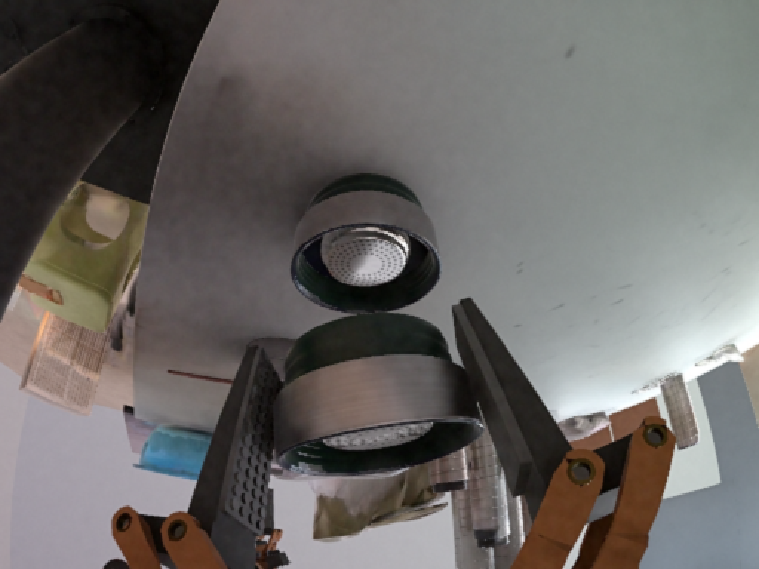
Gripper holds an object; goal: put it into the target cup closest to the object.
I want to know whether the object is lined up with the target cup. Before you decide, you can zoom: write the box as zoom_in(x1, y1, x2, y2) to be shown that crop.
zoom_in(170, 109, 630, 569)
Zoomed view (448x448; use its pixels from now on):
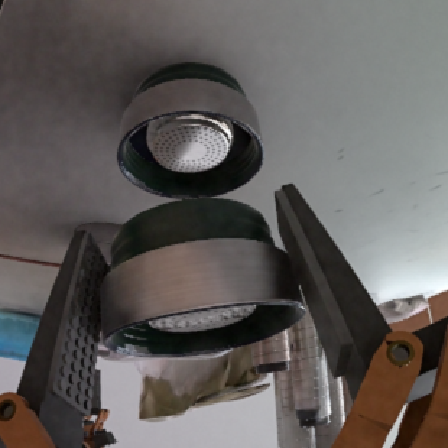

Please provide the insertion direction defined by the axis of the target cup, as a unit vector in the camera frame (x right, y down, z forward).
[-0.04, -0.82, 0.57]

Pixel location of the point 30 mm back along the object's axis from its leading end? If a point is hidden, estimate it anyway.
(202, 318)

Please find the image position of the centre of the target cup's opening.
(190, 163)

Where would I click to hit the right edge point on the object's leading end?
(265, 232)

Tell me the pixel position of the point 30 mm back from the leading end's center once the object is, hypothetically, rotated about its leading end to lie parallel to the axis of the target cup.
(193, 321)

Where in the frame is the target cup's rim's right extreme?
(260, 161)

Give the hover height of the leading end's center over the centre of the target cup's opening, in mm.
41.9 mm

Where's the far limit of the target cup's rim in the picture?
(191, 198)

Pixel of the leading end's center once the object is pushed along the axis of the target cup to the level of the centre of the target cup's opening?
(188, 155)

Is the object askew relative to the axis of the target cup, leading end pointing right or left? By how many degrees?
Left, 6 deg

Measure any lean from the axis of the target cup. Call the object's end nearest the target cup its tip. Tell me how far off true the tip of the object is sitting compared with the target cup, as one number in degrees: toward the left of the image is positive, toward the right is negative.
6°

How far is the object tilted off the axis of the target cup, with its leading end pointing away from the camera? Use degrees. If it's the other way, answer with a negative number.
6

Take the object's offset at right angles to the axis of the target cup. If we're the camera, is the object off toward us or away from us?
toward us

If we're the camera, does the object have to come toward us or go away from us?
away from us

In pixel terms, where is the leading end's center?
(190, 243)
